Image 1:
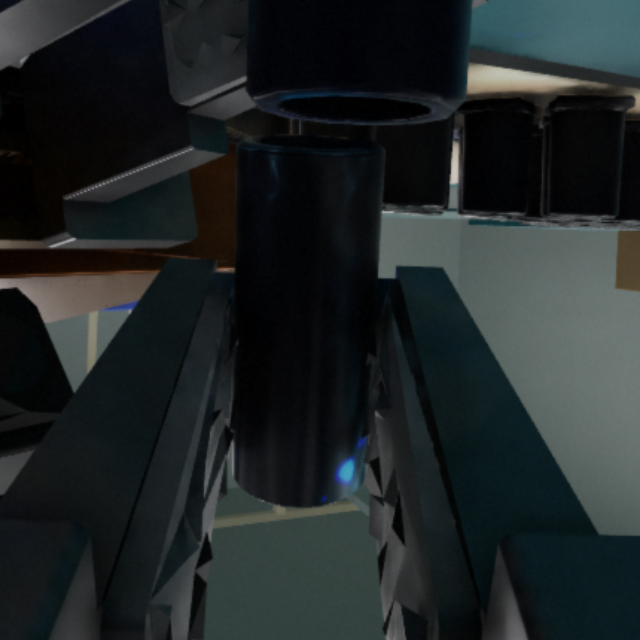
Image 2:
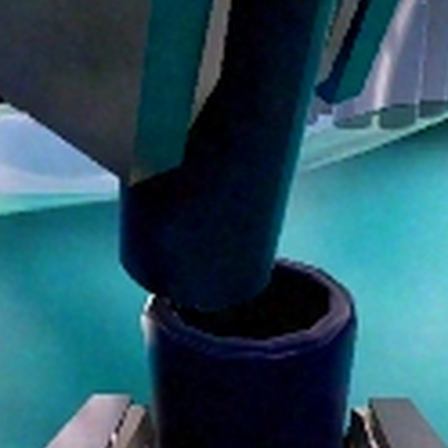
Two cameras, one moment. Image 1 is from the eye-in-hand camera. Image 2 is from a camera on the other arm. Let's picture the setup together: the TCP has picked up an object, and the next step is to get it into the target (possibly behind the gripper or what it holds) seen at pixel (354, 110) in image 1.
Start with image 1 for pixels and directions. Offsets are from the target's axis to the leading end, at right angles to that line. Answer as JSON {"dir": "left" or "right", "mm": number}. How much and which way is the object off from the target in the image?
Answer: {"dir": "left", "mm": 3.6}

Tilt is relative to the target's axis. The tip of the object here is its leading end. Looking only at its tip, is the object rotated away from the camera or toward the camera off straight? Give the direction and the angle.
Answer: Toward the camera, 12°

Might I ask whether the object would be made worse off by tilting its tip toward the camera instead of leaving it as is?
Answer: Yes

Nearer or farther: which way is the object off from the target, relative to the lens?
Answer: Nearer

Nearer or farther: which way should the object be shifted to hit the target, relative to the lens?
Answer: Farther

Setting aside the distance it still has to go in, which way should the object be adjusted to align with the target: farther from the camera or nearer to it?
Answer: Farther
